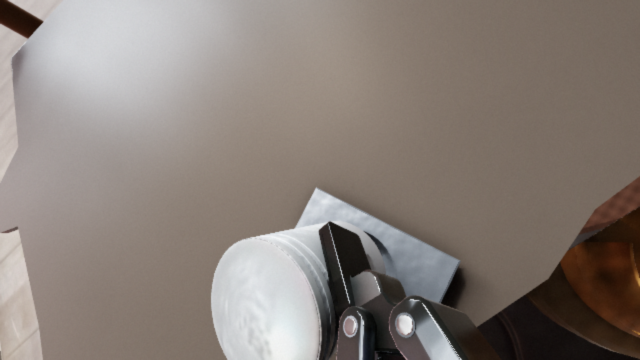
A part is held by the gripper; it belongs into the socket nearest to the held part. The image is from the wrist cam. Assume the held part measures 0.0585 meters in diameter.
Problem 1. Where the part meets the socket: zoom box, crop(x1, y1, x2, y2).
crop(220, 130, 450, 360)
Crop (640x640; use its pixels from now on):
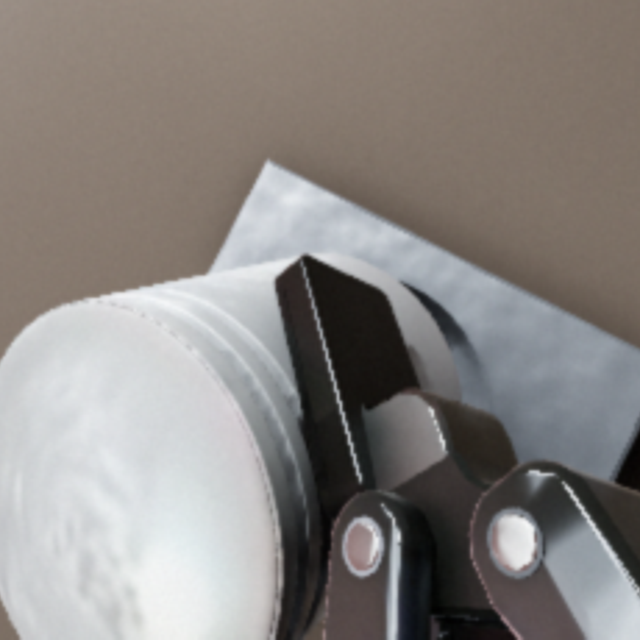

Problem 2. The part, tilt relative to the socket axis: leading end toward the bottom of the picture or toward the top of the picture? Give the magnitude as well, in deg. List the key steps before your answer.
Leading end at [332, 388]
50 mm back along its center line: [185, 468]
If it were straight, that would be at [255, 420]
The difference has a component of 54.3 px toward the bottom of the picture
At about 6.78 px/mm, that's 54.3 / 6.78 = 8.0 mm
Its back end leans asin(8.0 / 50) = 9° that way, so its leading end points toward the top of the picture
=> 9° up

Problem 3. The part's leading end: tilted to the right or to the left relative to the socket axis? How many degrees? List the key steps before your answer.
Leading end at [332, 388]
50 mm back along its center line: [185, 468]
If it were straight, that would be at [255, 420]
The difference has a component of 74.8 px to the left
At about 5.89 px/mm, that's 74.8 / 5.89 = 12.7 mm
Its back end leans asin(12.7 / 50) = 15° that way, so its leading end points to the right
=> 15° right

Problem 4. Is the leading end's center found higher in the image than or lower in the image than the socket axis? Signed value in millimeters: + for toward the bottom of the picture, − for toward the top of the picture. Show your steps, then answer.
Leading end at [332, 388], socket at [361, 398]
Gap along the axis ≈ 22.0 mm
Pushed straight in, it lands at [353, 379]
Its miss has a component of 18.7 px toward the top of the picture
Scale that way ≈ 4.29 px/mm
Offset = 18.7 / 4.29 = 4.4 mm
=> -4.4

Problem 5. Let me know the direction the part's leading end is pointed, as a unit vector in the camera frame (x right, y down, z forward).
[0.54, 0.03, 0.84]

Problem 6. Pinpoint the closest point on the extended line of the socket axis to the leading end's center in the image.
[340, 409]

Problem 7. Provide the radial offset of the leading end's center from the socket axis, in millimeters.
4.7
